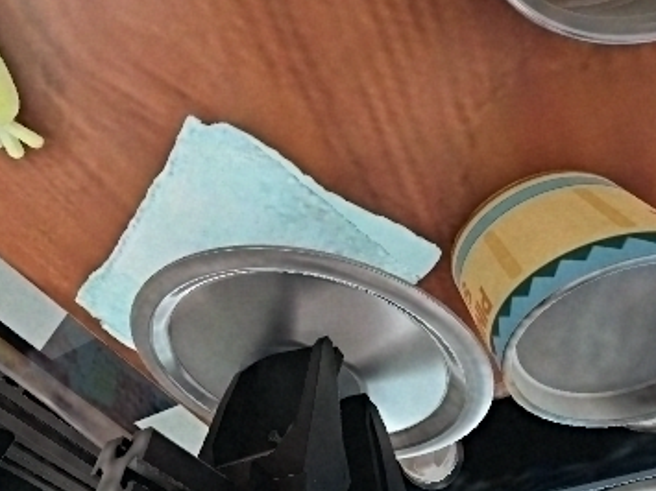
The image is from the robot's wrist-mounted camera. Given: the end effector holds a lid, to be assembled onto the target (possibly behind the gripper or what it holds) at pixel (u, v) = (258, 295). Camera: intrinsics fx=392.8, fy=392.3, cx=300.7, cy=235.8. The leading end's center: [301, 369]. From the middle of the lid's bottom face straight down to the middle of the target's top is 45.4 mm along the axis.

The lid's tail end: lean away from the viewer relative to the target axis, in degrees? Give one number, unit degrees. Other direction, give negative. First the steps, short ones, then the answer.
If it were straight, the lid would be seen about 51° from end-on
It's seen about 60° from end-on
Its tail end leans 60 - 51 = 9° away from the viewer, so its leading end points toward the viewer
Final answer: 9
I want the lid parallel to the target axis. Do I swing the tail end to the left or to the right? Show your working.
Leading end at [301, 369]
10 mm back along its center line: [294, 402]
If it were straight, that would be at [301, 400]
The difference has a component of 6.3 px to the left
At about 3.68 px/mm, that's 6.3 / 3.68 = 1.7 mm
Its tail end leans asin(1.7 / 10) = 10° that way, so its leading end points to the right
Final answer: Right
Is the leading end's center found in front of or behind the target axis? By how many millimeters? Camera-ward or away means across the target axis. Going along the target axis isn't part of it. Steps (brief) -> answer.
Leading end at [301, 369], target at [258, 295]
Gap along the axis ≈ 45.4 mm
Pushed straight on, it lands at [302, 273]
Its miss has a component of 25.4 px toward the viewer
Scale that way ≈ 1.95 px/mm
Offset = 25.4 / 1.95 = 13.0 mm
Final answer: In front, 13.0 mm
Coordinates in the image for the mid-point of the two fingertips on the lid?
[311, 383]
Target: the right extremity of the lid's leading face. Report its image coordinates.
[449, 404]
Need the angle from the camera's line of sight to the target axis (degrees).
42°
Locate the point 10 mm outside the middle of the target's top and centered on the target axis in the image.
[255, 312]
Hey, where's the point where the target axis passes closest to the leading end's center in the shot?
[242, 393]
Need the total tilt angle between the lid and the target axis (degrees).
13°
